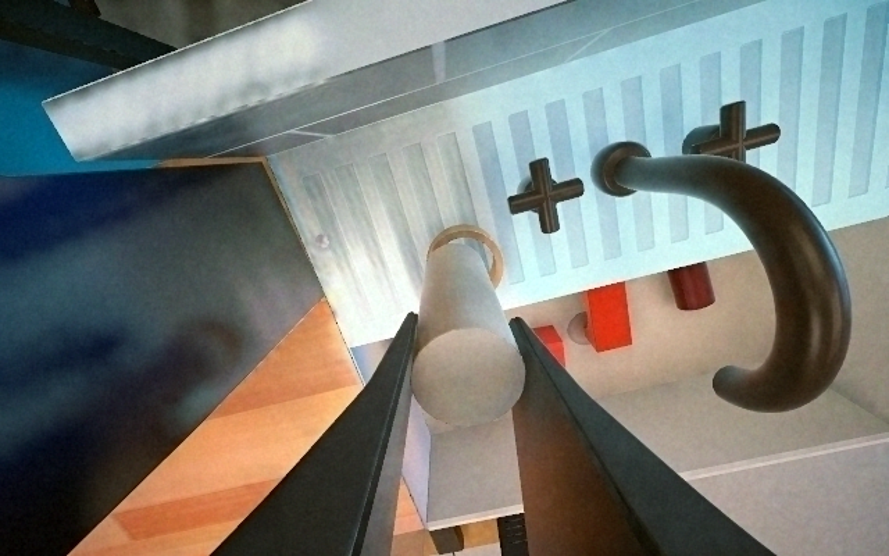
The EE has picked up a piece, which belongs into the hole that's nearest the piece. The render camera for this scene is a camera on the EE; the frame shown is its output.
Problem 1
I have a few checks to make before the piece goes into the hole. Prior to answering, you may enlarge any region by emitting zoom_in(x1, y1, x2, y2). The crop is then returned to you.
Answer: zoom_in(360, 190, 570, 400)
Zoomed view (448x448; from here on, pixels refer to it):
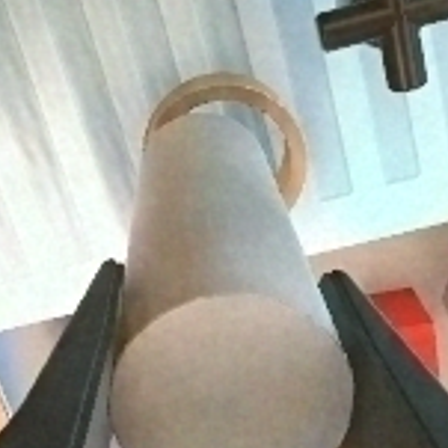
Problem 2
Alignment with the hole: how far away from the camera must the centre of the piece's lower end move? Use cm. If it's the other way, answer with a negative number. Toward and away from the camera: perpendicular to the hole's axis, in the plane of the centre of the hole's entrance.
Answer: 0.23
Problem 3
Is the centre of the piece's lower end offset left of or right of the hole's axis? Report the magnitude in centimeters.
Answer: left, 0.53 cm
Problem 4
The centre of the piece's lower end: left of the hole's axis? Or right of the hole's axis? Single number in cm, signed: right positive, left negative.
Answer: -0.53
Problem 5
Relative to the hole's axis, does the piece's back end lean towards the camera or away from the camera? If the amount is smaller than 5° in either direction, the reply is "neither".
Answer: neither
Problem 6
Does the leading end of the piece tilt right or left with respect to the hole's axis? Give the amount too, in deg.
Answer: left, 1°
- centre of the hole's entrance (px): (224, 166)
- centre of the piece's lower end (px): (202, 174)
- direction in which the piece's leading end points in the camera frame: [-0.01, -0.32, 0.95]
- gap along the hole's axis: 1.05 cm
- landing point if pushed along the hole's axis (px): (201, 160)
